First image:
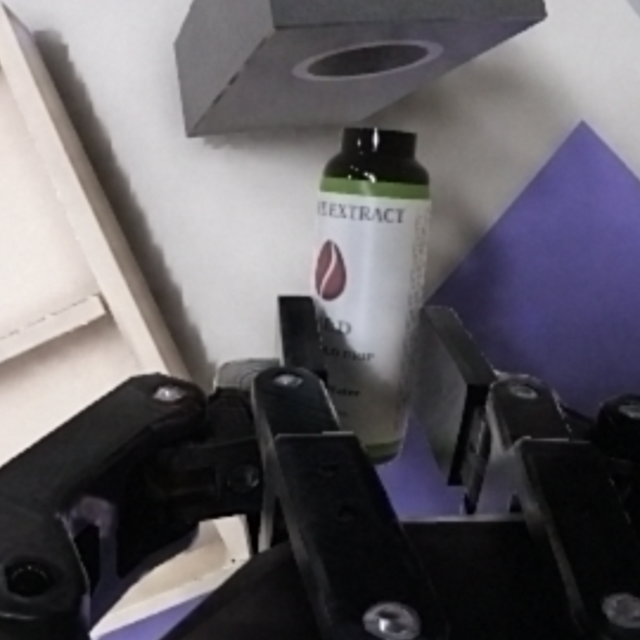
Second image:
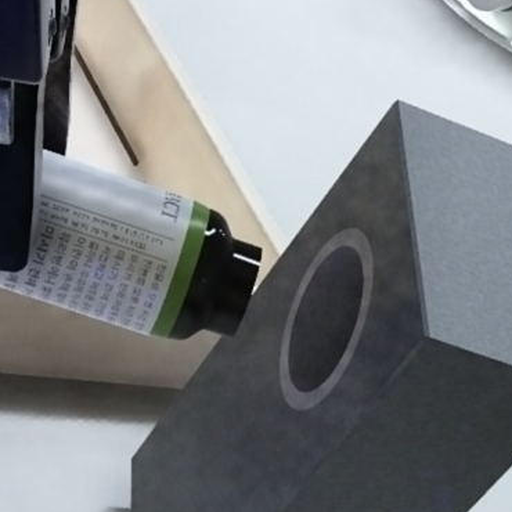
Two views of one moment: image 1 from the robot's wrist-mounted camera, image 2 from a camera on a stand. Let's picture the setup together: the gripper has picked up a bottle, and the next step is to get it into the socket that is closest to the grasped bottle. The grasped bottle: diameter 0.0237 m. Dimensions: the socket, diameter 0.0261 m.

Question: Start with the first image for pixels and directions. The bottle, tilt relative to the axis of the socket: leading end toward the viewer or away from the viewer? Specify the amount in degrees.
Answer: toward, 5°

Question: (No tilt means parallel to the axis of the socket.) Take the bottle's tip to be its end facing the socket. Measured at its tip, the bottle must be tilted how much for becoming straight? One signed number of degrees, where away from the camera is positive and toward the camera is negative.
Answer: +5°

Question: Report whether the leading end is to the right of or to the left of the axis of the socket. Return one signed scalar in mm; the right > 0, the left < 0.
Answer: 0.0

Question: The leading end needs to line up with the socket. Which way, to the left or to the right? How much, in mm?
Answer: 0.0 mm

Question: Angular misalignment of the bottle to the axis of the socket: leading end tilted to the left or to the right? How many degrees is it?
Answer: right, 13°
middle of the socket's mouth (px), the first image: (367, 61)
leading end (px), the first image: (379, 131)
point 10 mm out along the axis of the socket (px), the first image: (375, 107)
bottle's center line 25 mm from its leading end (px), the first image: (370, 249)
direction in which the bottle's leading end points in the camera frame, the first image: [0.07, -0.99, -0.12]
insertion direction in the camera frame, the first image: [-0.14, -0.99, 0.01]
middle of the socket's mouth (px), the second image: (324, 318)
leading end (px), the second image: (246, 293)
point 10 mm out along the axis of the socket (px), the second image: (272, 301)
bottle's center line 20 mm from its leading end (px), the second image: (132, 254)
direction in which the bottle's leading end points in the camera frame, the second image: [0.93, 0.31, 0.17]
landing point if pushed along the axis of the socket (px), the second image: (324, 319)
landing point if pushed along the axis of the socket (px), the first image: (367, 61)

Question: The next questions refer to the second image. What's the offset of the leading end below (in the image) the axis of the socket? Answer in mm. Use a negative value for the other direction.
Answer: 0.1

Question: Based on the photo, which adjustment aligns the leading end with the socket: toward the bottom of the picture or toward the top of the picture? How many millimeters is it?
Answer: up, 0.1 mm
